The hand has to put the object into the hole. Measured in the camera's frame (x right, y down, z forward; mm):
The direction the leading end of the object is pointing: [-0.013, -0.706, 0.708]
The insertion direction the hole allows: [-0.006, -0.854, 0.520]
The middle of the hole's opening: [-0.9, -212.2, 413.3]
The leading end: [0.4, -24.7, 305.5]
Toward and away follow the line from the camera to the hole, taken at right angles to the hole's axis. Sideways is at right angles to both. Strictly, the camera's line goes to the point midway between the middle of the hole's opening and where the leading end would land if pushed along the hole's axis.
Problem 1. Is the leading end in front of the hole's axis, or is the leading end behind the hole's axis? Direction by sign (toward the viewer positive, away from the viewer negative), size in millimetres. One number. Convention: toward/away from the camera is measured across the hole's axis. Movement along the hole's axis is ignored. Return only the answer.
-5.4
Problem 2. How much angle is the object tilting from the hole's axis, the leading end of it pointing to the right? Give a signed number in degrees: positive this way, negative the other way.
-0.5
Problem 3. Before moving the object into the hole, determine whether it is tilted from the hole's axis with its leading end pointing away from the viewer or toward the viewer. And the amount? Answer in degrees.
Away, 13.7°
